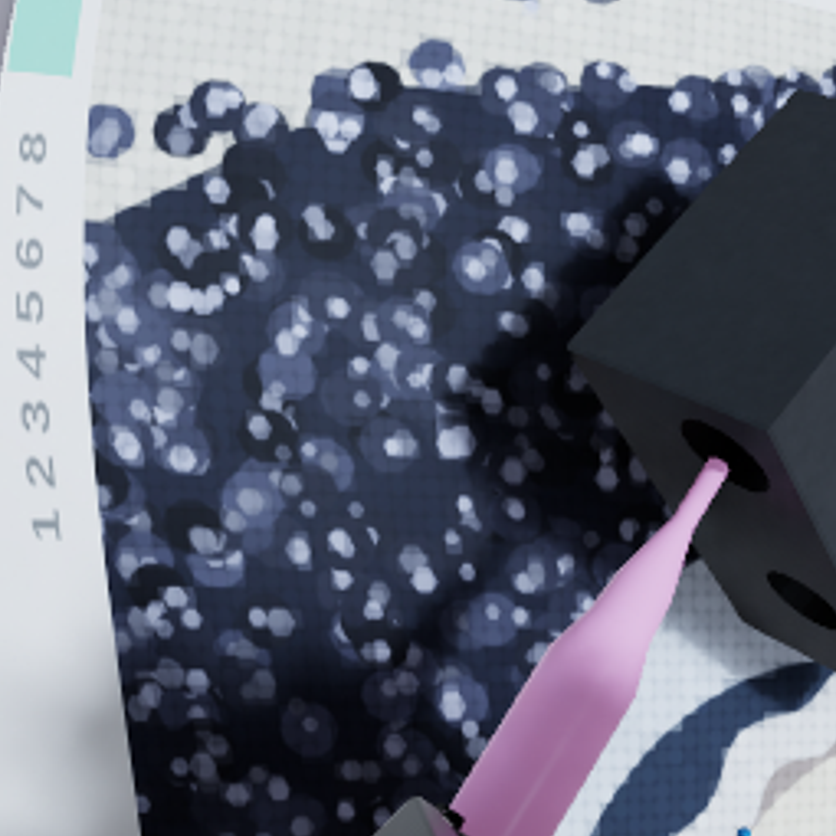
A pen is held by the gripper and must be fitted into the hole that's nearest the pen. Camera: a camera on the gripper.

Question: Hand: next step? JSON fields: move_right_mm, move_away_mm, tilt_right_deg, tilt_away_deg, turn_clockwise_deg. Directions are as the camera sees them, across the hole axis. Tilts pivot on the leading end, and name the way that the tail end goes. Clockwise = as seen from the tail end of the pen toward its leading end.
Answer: {"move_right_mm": -0.1, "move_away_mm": 0.0, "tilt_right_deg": -6, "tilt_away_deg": 8, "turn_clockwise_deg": 0}
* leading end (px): (718, 465)
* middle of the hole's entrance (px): (724, 456)
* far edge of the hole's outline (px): (713, 470)
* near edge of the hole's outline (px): (736, 441)
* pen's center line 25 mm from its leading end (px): (614, 636)
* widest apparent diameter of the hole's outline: 110 px
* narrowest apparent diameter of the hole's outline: 36 px
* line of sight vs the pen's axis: 63 deg
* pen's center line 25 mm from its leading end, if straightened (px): (590, 628)
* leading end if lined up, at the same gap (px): (718, 464)
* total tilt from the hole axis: 10 deg
